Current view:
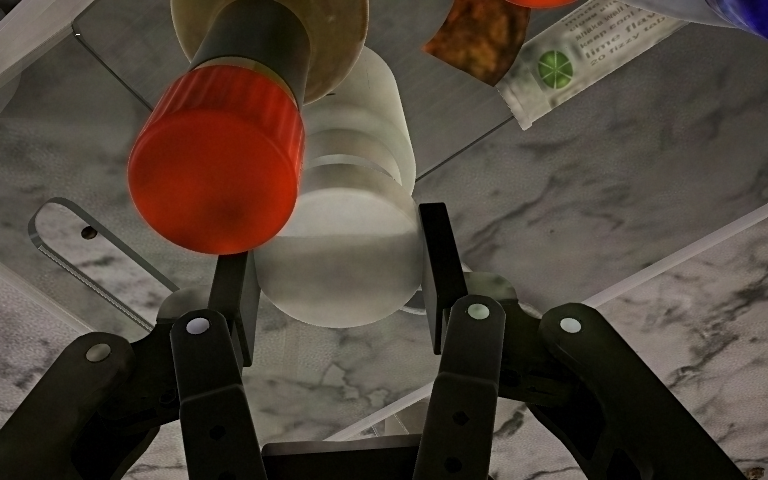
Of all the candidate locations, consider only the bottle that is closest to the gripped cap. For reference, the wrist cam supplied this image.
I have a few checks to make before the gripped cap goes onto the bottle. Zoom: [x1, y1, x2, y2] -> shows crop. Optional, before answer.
[240, 50, 520, 330]
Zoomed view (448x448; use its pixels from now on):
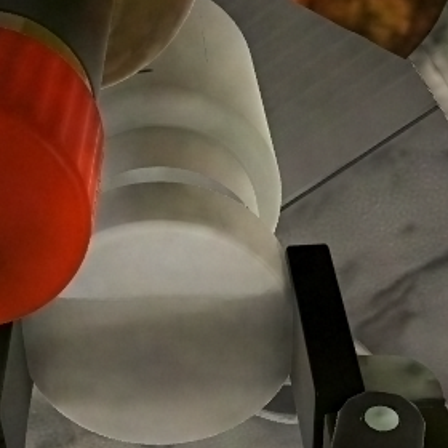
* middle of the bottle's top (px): (160, 261)
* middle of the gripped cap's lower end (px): (160, 297)
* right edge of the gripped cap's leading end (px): (292, 295)
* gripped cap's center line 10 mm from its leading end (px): (161, 330)
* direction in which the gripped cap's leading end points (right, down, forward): [-0.07, -0.57, 0.82]
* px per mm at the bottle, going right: 5.2
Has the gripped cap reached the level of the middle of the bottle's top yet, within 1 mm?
no
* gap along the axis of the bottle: 17 mm
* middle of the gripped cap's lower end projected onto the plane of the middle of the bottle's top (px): (159, 247)
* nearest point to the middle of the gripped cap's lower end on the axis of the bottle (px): (160, 312)
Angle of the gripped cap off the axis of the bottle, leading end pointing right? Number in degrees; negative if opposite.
0
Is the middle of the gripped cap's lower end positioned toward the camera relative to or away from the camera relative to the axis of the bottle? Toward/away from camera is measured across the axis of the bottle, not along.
toward
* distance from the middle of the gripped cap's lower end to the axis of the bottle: 3 mm
